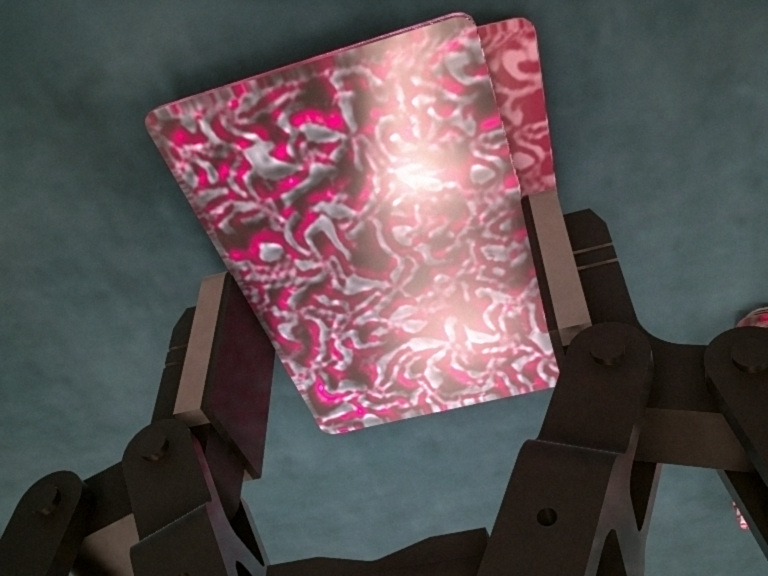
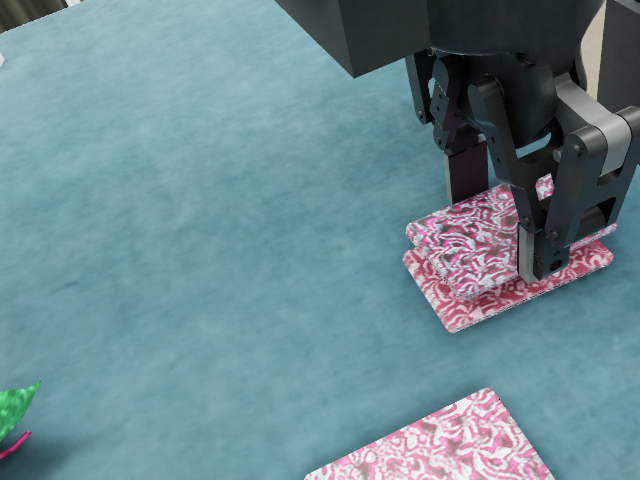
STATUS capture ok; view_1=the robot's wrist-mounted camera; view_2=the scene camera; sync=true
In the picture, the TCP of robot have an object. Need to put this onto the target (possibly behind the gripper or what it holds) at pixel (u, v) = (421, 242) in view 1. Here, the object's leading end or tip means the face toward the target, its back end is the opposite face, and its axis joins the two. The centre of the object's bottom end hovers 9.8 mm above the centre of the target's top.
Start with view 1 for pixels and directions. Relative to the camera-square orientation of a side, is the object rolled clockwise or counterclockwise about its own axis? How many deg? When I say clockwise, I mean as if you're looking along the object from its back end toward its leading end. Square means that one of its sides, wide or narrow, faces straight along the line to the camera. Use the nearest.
18° counterclockwise
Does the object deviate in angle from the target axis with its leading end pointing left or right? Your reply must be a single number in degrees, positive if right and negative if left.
+1
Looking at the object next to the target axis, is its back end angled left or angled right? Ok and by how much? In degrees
1° left
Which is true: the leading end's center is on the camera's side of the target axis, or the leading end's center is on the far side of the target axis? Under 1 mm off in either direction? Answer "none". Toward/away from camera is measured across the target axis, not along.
camera's side
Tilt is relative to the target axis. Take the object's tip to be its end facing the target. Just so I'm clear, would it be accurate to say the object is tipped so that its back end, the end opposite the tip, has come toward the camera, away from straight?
Yes
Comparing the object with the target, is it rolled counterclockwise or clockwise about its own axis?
counterclockwise
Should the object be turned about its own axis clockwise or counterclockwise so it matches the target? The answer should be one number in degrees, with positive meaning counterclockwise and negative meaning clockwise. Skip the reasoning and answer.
-4
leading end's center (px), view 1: (386, 259)
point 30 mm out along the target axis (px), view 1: (430, 349)
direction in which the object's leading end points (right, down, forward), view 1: [-0.01, -0.66, 0.75]
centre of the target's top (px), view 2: (503, 255)
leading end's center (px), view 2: (506, 230)
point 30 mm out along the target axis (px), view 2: (501, 214)
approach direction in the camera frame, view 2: [0.23, 0.68, 0.69]
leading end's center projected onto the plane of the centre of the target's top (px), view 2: (506, 243)
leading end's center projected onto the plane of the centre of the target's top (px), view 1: (384, 227)
